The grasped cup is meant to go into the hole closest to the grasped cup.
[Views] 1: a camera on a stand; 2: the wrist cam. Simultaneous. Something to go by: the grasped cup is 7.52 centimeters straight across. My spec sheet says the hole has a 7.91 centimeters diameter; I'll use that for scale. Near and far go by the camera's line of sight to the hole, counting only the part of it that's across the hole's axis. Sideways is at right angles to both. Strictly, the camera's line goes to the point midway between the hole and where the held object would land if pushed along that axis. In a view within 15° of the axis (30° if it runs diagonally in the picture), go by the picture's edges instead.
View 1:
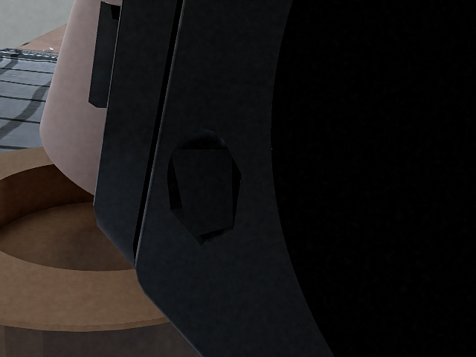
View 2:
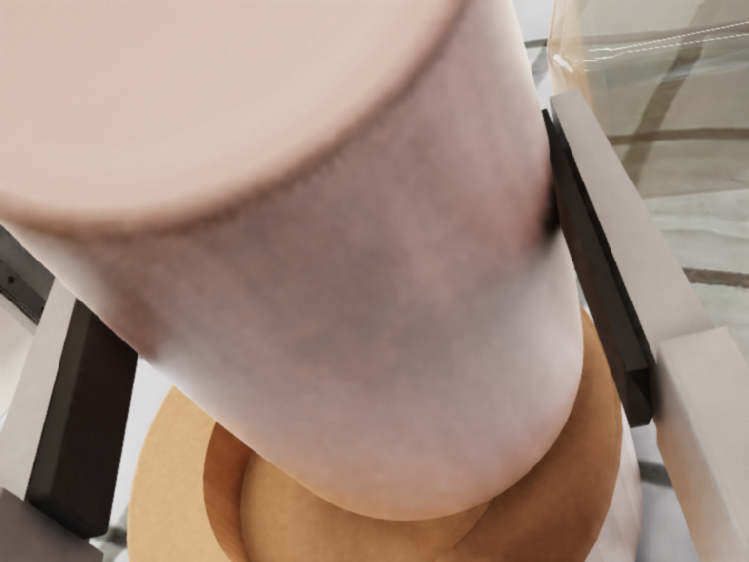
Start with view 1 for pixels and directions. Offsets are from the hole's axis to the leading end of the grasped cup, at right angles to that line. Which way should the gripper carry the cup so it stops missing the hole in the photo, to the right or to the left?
It should carry it to the left.
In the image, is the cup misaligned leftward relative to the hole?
No
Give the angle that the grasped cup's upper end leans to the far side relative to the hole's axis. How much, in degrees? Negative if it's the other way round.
-13
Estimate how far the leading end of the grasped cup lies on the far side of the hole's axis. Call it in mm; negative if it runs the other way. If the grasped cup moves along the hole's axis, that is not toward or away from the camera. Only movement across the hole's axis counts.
16.1
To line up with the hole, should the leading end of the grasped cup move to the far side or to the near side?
near side
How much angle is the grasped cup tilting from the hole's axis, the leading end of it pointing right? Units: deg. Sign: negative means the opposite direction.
-13
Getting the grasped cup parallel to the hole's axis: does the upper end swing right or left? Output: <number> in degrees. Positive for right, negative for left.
-13
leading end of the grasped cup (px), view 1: (150, 151)
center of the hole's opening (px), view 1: (107, 203)
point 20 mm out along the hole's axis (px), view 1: (109, 146)
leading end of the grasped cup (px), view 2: (408, 346)
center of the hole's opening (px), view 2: (351, 426)
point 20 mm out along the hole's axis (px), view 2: (316, 380)
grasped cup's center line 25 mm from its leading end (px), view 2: (382, 302)
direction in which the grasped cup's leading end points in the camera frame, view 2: [0.25, 0.42, 0.87]
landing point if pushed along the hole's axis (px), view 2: (428, 380)
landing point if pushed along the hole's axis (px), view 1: (148, 186)
